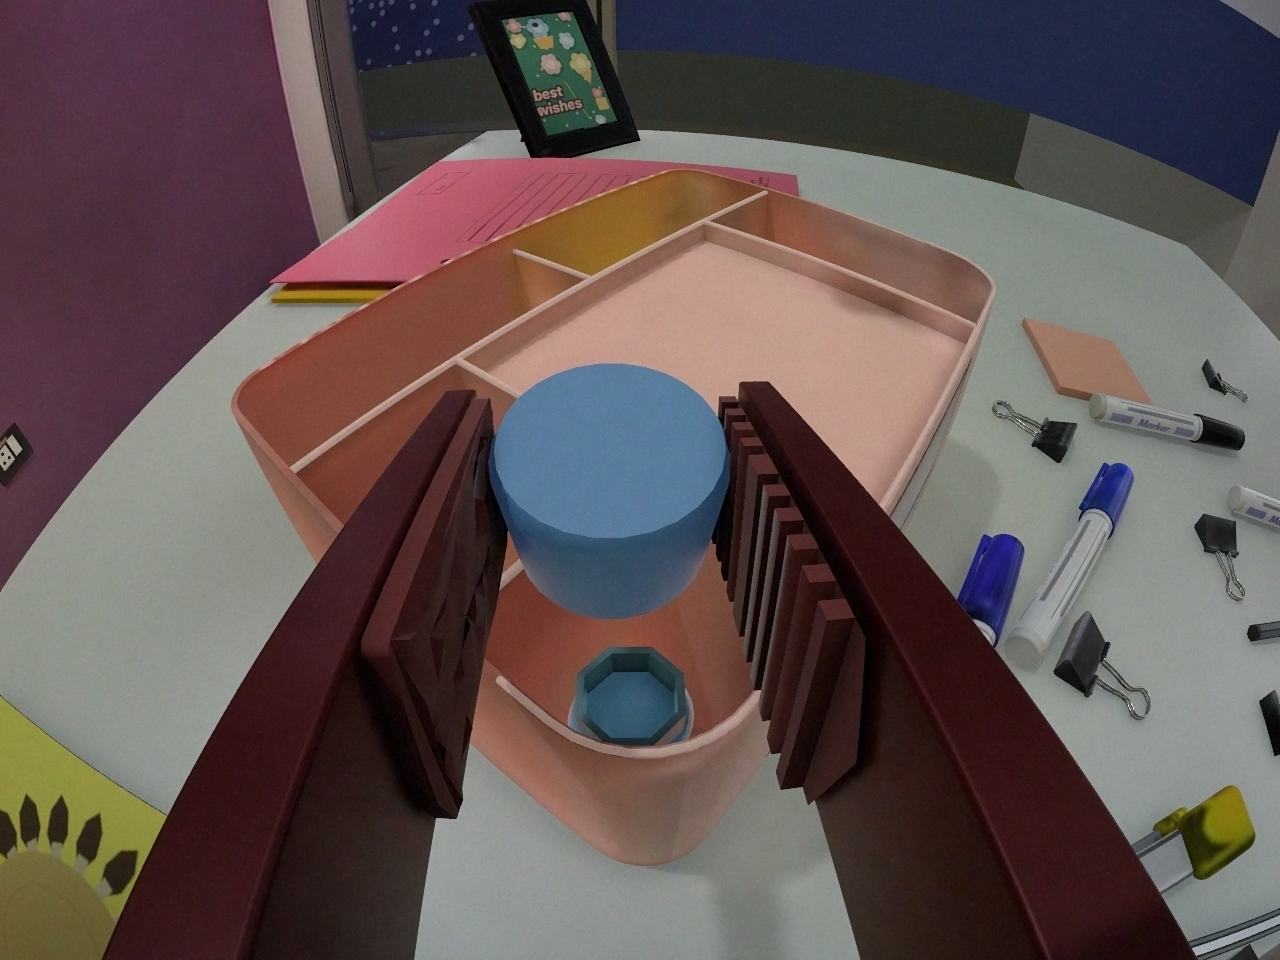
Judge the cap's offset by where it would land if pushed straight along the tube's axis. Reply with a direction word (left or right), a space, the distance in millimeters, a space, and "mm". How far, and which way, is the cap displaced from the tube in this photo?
left 1.8 mm
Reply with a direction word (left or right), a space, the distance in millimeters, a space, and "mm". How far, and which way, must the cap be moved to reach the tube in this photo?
right 1.8 mm
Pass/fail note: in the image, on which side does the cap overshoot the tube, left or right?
Left
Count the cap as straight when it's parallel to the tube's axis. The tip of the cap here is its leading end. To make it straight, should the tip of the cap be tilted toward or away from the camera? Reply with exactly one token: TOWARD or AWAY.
TOWARD
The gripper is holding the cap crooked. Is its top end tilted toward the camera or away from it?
toward
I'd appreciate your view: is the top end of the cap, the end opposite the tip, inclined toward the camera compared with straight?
Yes
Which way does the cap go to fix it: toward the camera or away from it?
Toward the camera, 8.2 mm.
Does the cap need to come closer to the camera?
Yes.
